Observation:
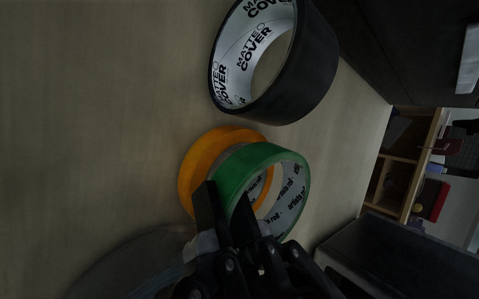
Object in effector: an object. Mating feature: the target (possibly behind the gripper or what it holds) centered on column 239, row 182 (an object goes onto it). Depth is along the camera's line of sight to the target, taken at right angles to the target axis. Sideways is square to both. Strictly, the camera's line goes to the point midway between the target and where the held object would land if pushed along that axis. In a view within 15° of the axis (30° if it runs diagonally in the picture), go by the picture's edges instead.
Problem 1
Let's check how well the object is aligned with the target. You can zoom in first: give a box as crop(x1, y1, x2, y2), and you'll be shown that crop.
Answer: crop(90, 30, 330, 270)
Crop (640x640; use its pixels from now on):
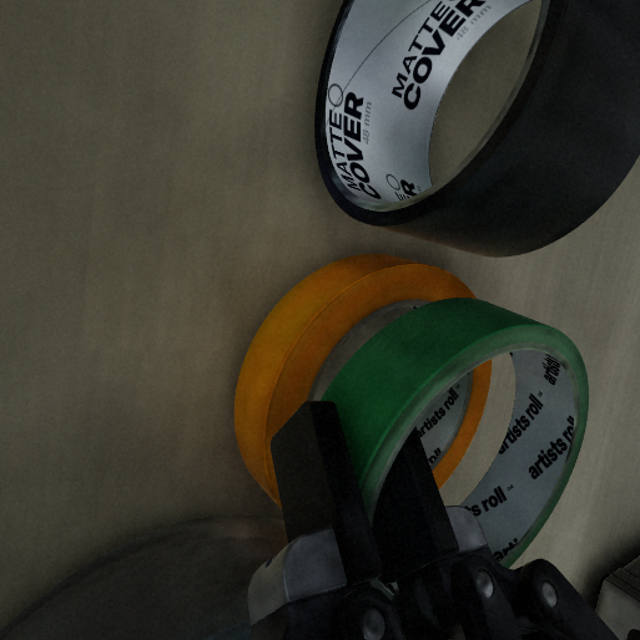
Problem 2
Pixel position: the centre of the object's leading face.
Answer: (430, 435)
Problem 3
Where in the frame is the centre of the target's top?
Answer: (399, 405)
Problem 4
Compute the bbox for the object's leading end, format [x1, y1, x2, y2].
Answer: [295, 296, 528, 563]
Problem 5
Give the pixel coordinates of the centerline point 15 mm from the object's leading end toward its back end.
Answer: (462, 461)
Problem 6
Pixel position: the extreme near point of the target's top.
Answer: (293, 342)
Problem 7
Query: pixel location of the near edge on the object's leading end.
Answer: (330, 379)
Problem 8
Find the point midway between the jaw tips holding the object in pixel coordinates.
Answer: (343, 421)
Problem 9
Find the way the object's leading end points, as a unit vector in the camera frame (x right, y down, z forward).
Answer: [-0.58, -0.31, 0.75]
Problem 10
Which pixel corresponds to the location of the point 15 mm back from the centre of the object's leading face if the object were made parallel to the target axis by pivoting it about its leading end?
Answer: (465, 456)
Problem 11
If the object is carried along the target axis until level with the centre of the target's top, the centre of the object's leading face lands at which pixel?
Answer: (374, 402)
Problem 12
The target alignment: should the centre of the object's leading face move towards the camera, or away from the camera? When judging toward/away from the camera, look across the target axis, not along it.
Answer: Away
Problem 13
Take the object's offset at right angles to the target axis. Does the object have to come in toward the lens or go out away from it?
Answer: out
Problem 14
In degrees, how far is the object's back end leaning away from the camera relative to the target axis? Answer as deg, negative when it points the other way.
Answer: -1
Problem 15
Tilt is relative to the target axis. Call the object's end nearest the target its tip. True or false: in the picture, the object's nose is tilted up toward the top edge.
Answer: True
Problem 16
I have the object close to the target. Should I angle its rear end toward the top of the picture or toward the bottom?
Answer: Top
